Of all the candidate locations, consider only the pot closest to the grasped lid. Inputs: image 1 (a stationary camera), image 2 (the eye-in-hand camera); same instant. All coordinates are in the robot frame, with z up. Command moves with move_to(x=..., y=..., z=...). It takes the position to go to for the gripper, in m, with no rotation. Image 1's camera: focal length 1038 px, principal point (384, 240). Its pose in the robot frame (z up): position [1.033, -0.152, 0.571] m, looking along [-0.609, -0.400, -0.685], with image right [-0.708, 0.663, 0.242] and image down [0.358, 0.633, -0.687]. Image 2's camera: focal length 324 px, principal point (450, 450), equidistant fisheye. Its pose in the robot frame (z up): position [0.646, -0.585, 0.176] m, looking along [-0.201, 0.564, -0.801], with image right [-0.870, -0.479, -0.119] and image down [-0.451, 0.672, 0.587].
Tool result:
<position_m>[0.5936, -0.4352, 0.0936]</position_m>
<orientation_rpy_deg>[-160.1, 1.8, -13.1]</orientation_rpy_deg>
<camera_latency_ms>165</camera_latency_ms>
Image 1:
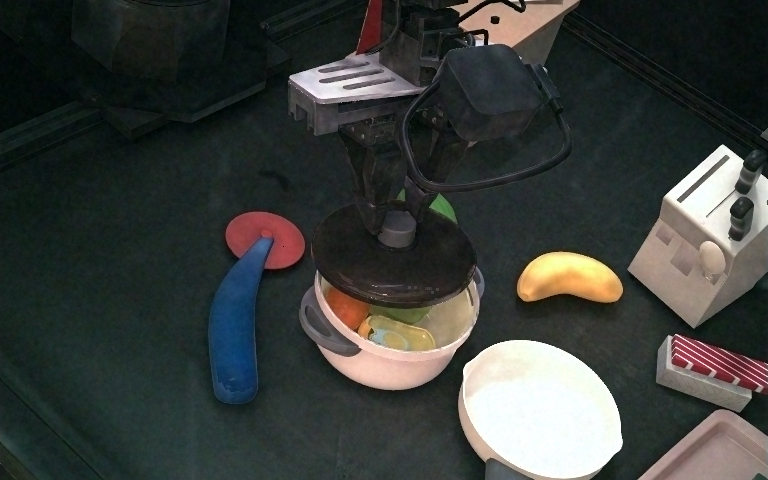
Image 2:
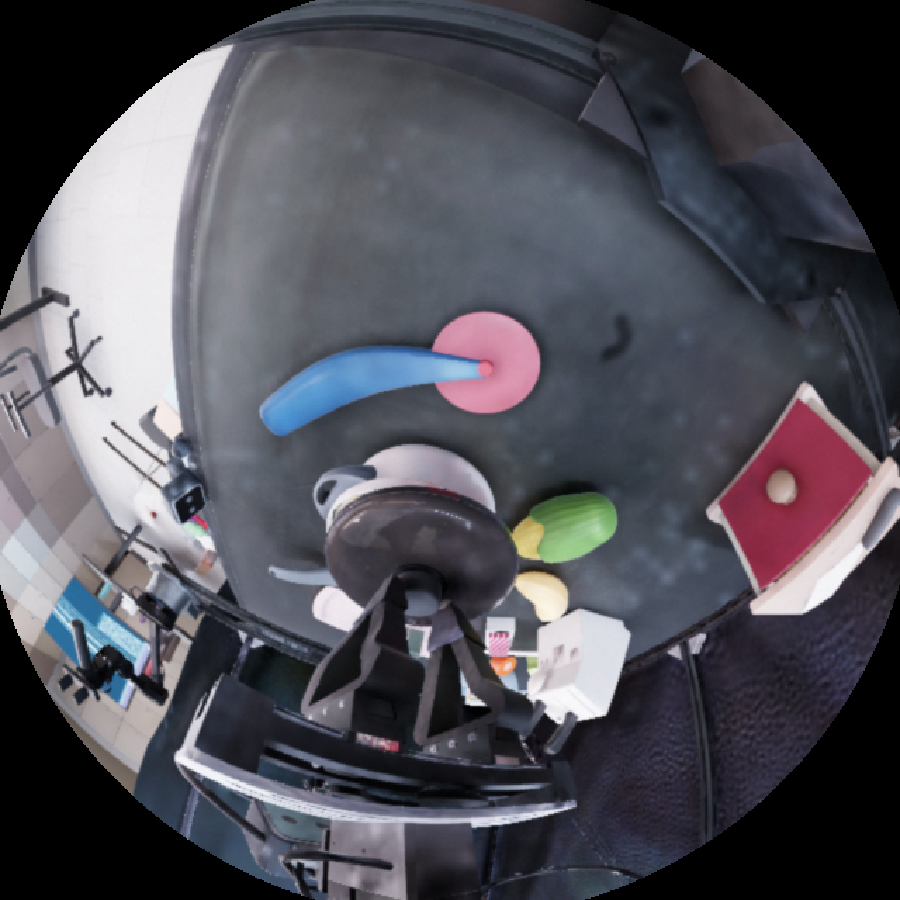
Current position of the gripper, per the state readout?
[0.5936, -0.4352, 0.0936]
